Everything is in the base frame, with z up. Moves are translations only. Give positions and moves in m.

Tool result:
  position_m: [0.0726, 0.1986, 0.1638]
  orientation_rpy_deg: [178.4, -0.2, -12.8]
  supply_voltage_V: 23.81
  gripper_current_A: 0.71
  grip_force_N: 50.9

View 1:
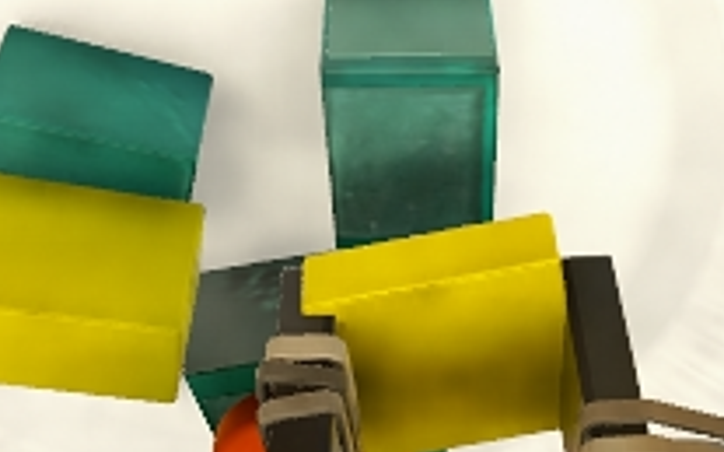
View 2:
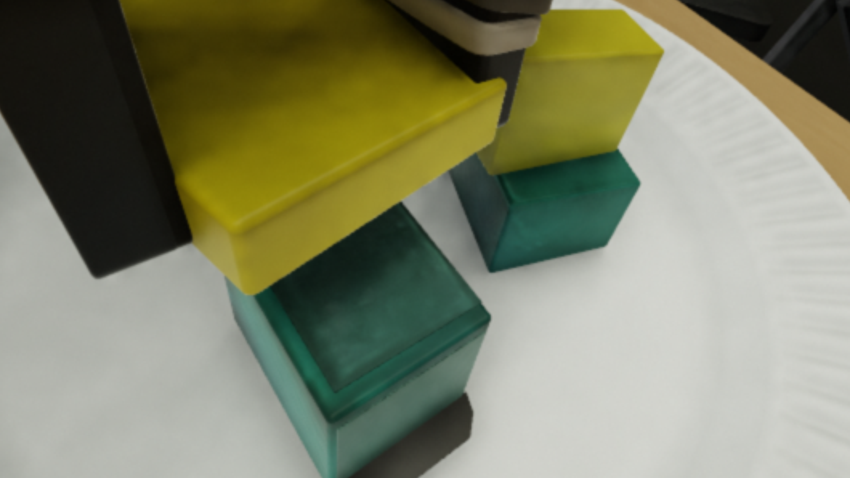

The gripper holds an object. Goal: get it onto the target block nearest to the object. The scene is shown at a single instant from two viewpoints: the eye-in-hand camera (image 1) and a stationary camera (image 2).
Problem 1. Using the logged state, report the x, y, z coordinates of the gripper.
[0.0726, 0.1986, 0.1638]
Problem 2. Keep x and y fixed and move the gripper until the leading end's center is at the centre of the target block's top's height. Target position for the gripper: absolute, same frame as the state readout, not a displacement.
[0.0726, 0.1986, 0.1393]
